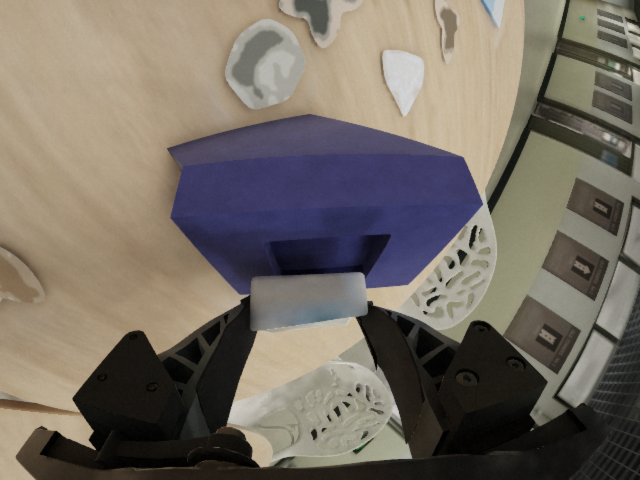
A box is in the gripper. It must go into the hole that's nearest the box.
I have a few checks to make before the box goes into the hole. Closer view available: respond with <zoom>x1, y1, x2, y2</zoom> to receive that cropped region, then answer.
<zoom>160, 150, 430, 420</zoom>
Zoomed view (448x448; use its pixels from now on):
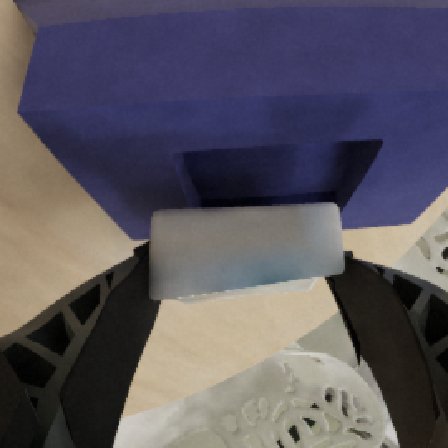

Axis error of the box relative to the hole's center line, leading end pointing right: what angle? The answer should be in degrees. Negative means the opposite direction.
1

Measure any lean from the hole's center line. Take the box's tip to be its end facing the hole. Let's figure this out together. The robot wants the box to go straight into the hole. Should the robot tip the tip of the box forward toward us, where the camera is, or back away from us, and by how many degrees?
Back away from us, 4 degrees.

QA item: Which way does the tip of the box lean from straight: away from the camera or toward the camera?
The tip leans 4° toward the camera.

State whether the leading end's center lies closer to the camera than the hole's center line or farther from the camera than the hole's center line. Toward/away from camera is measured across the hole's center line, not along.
farther

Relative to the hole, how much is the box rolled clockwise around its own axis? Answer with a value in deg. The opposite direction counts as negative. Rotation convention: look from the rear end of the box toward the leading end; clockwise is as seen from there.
0

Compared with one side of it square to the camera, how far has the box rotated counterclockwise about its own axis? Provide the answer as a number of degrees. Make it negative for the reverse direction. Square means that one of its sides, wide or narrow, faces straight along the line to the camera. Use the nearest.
1

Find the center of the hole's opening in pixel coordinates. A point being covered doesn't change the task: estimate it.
[273, 192]

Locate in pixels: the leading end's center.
[246, 229]

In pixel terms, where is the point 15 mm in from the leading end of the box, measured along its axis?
[247, 275]

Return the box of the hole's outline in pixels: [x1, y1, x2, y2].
[165, 139, 385, 227]

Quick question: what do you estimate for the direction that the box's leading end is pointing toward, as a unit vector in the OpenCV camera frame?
[-0.04, -0.92, 0.38]

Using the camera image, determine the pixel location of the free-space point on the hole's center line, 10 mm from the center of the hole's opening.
[275, 224]

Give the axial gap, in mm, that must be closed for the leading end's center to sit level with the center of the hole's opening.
7 mm

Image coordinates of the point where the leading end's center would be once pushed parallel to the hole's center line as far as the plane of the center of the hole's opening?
[245, 208]
